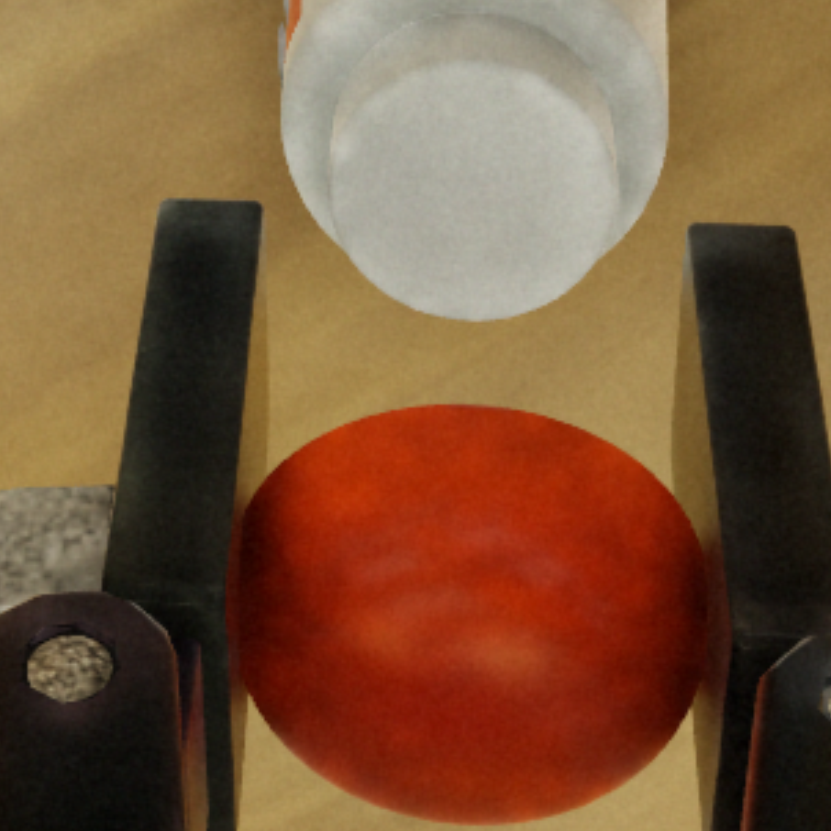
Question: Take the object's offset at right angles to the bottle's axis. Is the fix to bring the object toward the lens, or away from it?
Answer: Toward the lens, 6.4 mm.

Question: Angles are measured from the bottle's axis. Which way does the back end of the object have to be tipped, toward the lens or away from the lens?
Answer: Toward the lens

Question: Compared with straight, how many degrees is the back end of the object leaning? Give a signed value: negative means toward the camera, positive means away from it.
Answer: +13°

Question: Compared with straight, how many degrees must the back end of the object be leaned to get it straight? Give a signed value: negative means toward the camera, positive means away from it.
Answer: -13°
